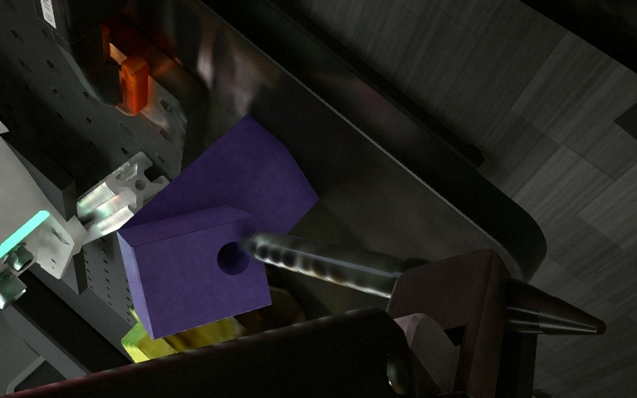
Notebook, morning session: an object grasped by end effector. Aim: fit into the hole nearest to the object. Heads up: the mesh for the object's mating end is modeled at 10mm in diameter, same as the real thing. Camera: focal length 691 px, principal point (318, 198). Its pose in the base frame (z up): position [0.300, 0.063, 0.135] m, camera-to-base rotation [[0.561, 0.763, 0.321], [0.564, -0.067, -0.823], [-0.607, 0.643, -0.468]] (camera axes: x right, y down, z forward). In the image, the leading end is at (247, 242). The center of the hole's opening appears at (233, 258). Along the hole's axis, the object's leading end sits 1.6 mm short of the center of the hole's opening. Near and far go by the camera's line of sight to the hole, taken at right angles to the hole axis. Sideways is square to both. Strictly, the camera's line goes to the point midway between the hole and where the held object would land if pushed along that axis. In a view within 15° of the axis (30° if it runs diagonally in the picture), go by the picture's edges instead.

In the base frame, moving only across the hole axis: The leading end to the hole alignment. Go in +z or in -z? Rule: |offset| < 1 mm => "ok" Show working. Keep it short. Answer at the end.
Move down in the image ≈ 7.0 mm, along [0.34, -0.24, 0.91]
Move away from the camera ≈ -0.6 mm, along [0.94, 0.09, -0.33]
z: 7.0 × 0.91 + -0.6 × -0.33 = 6.6 mm
Answer: +z
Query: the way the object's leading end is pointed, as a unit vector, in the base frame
[-0.01, -0.99, -0.15]
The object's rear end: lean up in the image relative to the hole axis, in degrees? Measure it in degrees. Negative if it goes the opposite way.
+5
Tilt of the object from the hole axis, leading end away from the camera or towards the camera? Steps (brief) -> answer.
If it were straight, the object would be seen about 20° from end-on
It's seen about 23° from end-on
Its rear end leans 23 - 20 = 3° away from the camera, so its leading end points towards the camera
Answer: Towards
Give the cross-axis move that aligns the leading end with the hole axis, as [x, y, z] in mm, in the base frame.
[1.8, -1.7, 6.6]
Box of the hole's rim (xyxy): [217, 241, 250, 275]
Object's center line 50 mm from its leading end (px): (316, 259)
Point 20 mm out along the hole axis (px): (251, 269)
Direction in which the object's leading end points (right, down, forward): [-0.47, -0.04, 0.88]
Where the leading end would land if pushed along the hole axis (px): (245, 241)
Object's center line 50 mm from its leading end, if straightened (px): (301, 270)
